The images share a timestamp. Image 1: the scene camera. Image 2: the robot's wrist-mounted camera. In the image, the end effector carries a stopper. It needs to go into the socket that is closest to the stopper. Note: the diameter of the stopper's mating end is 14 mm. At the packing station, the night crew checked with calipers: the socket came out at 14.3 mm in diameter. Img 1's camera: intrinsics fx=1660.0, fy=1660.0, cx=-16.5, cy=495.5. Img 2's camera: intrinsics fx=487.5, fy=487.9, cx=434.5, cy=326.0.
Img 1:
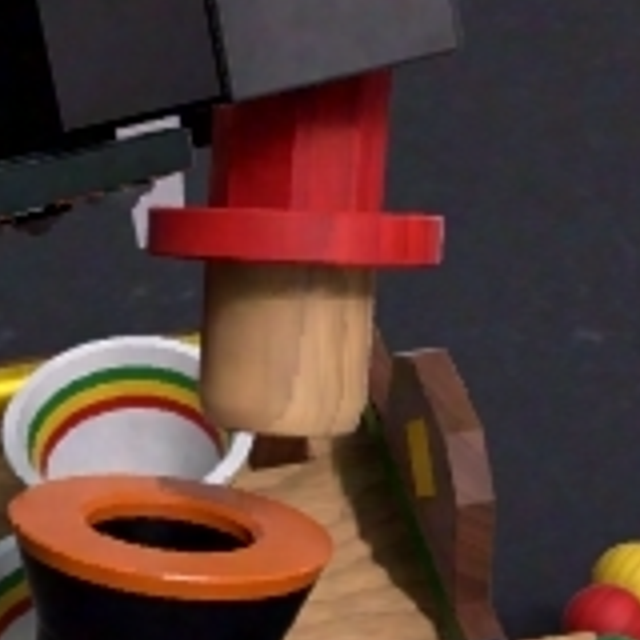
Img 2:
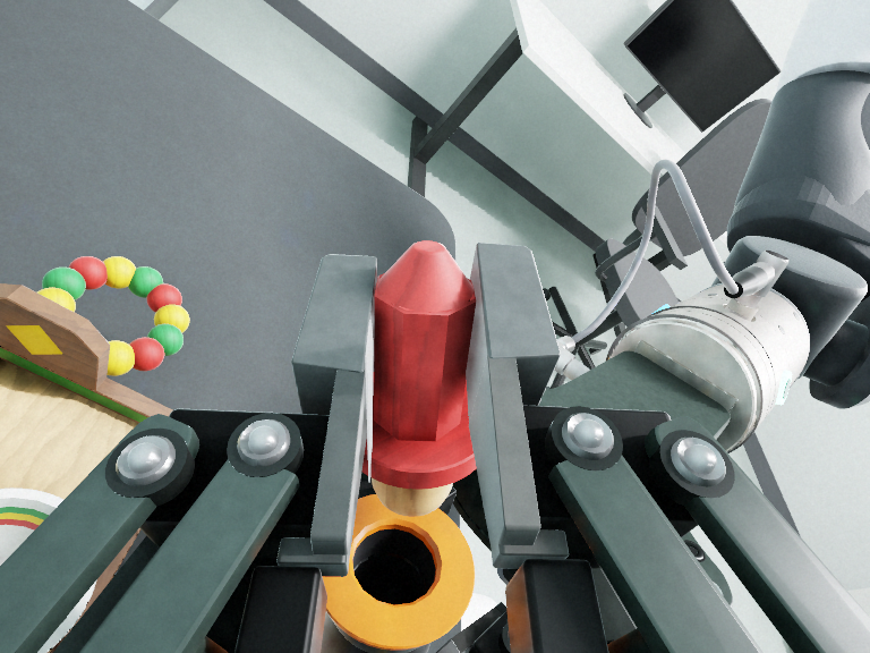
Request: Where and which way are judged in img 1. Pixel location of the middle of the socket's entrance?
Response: (170, 521)

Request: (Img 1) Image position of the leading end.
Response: (278, 427)

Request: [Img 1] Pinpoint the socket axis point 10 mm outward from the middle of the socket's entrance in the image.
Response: (184, 408)

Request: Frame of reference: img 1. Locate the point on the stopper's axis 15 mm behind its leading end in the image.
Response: (290, 247)

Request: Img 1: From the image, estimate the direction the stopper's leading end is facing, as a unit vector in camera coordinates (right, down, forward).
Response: [-0.04, 0.98, 0.17]

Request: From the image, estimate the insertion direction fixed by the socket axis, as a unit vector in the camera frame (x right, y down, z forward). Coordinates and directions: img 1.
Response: [-0.08, 0.95, 0.30]

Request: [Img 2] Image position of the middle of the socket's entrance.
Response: (396, 559)

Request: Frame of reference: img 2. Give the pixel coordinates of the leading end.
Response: (411, 486)

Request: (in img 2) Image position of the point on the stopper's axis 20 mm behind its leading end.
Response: (417, 400)

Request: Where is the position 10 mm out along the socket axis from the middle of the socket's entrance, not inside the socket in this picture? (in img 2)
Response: (406, 522)

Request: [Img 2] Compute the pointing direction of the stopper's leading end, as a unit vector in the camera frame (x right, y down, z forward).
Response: [-0.07, 0.84, 0.54]

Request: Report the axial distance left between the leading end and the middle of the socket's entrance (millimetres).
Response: 8.9 mm

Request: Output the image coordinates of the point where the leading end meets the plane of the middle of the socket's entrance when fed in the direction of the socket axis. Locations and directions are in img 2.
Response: (403, 518)

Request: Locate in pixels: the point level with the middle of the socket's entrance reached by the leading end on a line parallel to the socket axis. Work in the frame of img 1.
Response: (264, 527)

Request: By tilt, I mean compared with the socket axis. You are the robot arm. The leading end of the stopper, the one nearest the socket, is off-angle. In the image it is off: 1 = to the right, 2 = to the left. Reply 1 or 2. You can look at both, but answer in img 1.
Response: 1

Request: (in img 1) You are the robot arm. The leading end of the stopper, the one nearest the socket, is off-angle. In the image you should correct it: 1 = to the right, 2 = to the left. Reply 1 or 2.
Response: 2

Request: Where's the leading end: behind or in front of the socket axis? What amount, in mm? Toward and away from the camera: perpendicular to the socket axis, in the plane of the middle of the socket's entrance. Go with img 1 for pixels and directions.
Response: Behind, 1.7 mm

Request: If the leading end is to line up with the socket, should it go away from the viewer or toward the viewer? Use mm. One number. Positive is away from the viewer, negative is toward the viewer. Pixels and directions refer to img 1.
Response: -1.7

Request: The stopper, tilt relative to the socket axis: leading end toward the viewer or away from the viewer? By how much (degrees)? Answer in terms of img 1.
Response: Toward, 7°

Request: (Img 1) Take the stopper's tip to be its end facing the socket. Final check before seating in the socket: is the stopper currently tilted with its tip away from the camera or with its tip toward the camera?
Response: It is tilted with its tip 7° toward the camera.

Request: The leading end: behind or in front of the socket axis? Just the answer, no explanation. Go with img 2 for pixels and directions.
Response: Behind
